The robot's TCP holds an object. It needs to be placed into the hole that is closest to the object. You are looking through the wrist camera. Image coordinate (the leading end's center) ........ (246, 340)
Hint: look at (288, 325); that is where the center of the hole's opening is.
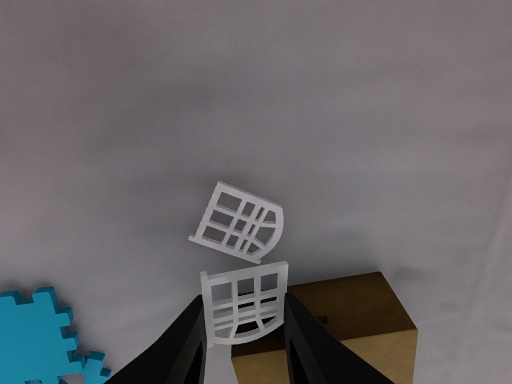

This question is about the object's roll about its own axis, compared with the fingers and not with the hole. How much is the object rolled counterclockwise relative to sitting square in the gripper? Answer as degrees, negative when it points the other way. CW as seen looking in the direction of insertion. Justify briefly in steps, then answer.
Across its leading end, its midline runs from (226, 345) to (265, 335)
Square in the fingers, that would run from (226, 340) to (266, 339)
So it's rolled about 15° counterclockwise
Final answer: 15

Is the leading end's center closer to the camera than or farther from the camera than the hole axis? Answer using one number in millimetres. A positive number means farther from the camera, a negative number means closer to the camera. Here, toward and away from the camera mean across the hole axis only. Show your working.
Leading end at (246, 340), hole at (288, 325)
Gap along the axis ≈ 2.9 mm
Pushed straight in, it lands at (247, 345)
Its miss has a component of 9.9 px closer to the camera
Scale that way ≈ 2.24 px/mm
Offset = 9.9 / 2.24 = 4.4 mm
Final answer: -4.4

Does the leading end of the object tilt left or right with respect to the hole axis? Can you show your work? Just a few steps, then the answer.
Leading end at (246, 340)
30 mm back along its center line: (245, 276)
If it were straight, that would be at (230, 278)
The difference has a component of 15.1 px right
At about 3.05 px/mm, that's 15.1 / 3.05 = 5.0 mm
Its tail end leans asin(5.0 / 30) = 10° that way, so its leading end points left
Final answer: left

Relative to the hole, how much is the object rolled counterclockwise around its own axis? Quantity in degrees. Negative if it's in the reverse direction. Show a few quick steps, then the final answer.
Across its leading end, its midline runs from (226, 345) to (265, 335)
Matched to the hole, that would run from (226, 340) to (266, 339)
So it's rolled about 14° counterclockwise
Final answer: 14

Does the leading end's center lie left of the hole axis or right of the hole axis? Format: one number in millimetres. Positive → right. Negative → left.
-16.9

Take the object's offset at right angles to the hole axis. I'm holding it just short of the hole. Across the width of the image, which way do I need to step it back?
To the right.
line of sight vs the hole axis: 40 degrees
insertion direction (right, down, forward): [0.16, 0.89, 0.43]
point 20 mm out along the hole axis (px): (282, 287)
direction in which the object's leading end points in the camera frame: [0.00, 0.91, 0.42]
